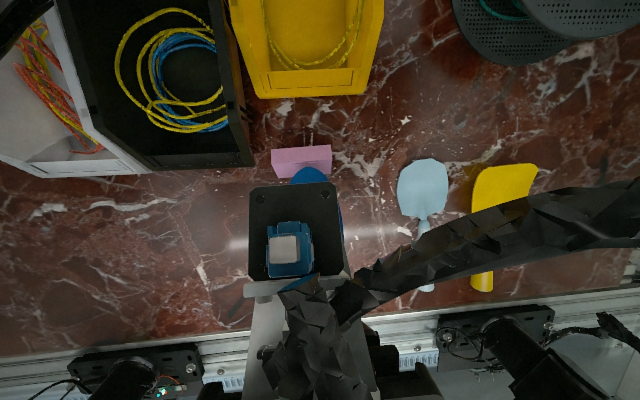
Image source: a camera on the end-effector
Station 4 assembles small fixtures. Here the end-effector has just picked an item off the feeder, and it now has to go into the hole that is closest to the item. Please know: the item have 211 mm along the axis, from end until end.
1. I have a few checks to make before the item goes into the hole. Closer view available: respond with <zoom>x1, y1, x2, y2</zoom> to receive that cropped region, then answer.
<zoom>270, 120, 370, 220</zoom>
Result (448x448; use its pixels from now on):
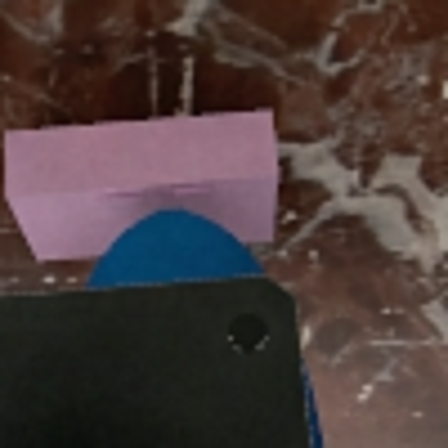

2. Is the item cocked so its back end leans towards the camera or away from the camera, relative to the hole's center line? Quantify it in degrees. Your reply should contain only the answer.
0.4° towards

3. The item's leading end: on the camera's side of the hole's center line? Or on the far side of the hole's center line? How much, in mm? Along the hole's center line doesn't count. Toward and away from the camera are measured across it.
Can't tell exactly from this view: somewhere between 4.0 mm to the camera's side and 6.0 mm to the far side. A closer look or another angle would help.

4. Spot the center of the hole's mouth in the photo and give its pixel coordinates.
(167, 192)

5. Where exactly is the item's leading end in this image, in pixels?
(170, 209)

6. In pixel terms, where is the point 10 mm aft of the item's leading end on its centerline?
(172, 246)

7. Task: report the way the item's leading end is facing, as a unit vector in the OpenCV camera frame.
[-0.08, -0.94, 0.32]

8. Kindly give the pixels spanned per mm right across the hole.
4.0

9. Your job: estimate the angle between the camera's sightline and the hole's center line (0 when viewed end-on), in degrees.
60.9

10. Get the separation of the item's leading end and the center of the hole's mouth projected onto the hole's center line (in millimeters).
4.8

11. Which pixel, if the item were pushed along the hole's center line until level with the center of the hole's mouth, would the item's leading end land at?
(169, 192)
